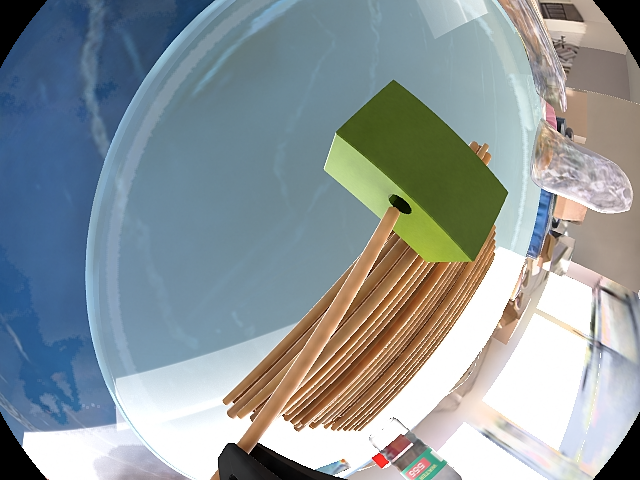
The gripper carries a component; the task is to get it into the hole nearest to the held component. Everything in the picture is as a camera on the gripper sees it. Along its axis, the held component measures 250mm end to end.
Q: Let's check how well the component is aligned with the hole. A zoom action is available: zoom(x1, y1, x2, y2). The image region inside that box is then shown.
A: zoom(330, 180, 430, 280)
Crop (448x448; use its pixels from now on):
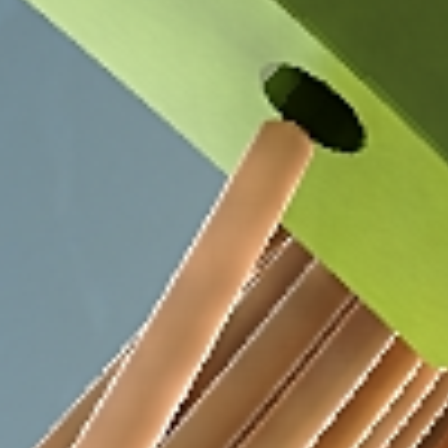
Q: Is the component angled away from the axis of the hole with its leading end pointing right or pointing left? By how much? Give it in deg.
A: Left, 9 degrees
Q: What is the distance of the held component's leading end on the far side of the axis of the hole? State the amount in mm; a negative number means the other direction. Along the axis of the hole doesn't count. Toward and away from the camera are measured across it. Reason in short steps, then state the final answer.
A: Leading end at (291, 130), hole at (312, 109)
Gap along the axis ≈ 2.7 mm
Pushed straight in, it lands at (308, 107)
Its miss has a component of 1.4 px away from the camera
Scale that way ≈ 4.9 px/mm
Offset = 1.4 / 4.9 = 0.3 mm
So: 0.3
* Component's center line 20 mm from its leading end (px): (181, 330)
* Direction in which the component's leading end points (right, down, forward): [0.52, -0.85, 0.13]
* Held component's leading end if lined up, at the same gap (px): (295, 131)
